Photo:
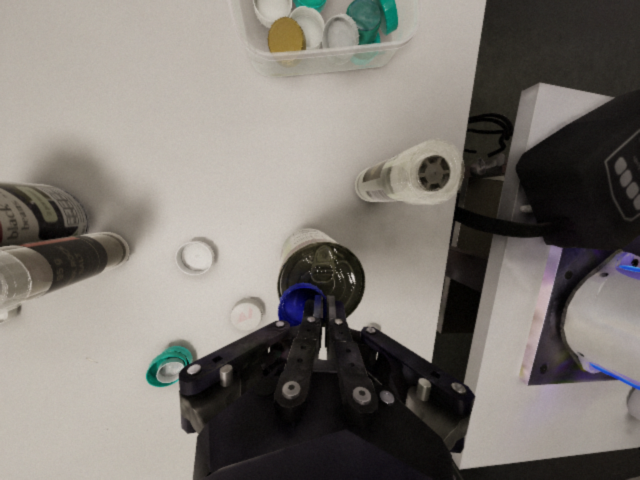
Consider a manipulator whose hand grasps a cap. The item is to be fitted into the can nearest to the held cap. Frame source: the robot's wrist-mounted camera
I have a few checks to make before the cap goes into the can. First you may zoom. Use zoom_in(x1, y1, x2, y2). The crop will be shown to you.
zoom_in(210, 210, 410, 410)
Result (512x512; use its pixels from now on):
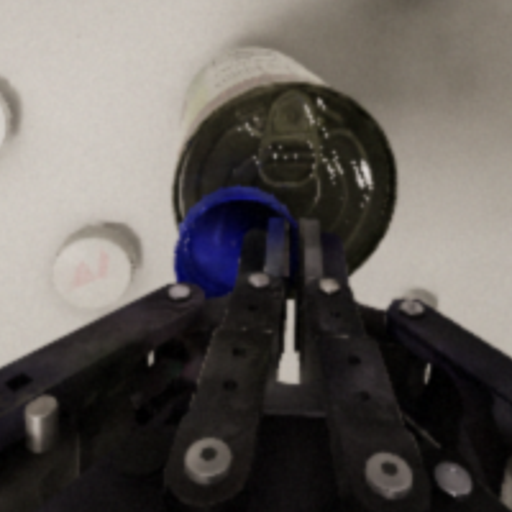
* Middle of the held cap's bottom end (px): (237, 242)
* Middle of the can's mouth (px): (288, 194)
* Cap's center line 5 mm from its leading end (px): (238, 249)
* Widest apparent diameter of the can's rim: 224 px
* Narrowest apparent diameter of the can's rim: 208 px
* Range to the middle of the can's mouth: 19.0 cm
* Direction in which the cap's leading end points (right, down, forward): [-0.16, -0.16, 0.97]
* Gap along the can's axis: 2 mm
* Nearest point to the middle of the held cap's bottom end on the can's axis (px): (289, 195)
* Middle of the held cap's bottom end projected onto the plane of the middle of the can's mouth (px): (236, 240)
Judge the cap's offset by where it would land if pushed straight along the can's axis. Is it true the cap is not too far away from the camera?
No
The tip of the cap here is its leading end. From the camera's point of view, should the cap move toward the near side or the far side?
Toward the near side.
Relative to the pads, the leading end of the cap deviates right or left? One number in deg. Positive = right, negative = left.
-10
